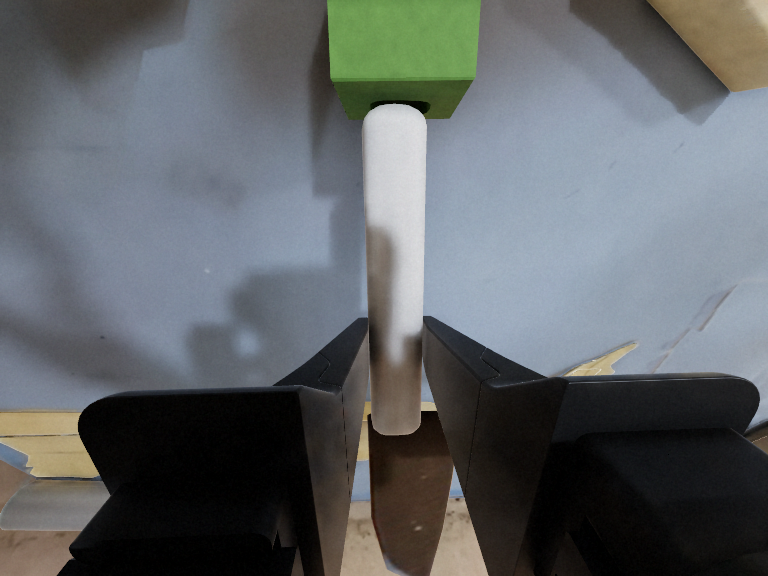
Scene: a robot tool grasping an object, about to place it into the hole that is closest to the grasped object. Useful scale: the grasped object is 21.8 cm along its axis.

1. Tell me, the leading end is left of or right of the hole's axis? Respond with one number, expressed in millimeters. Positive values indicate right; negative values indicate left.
-1.9

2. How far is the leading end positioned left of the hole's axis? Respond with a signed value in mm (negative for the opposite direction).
1.9

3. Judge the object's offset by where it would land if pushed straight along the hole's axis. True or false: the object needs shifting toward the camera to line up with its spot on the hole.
False

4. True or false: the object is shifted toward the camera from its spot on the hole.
True

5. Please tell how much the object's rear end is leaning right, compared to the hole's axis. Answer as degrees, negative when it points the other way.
0.7

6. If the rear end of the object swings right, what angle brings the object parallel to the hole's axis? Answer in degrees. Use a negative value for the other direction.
-0.7

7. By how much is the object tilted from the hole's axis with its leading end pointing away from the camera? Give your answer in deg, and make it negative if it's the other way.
-0.8
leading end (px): x=393, y=105
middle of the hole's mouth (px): x=399, y=108
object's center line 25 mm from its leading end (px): x=394, y=192
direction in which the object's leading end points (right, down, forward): [-0.01, -0.97, -0.26]
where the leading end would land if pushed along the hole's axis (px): x=393, y=95
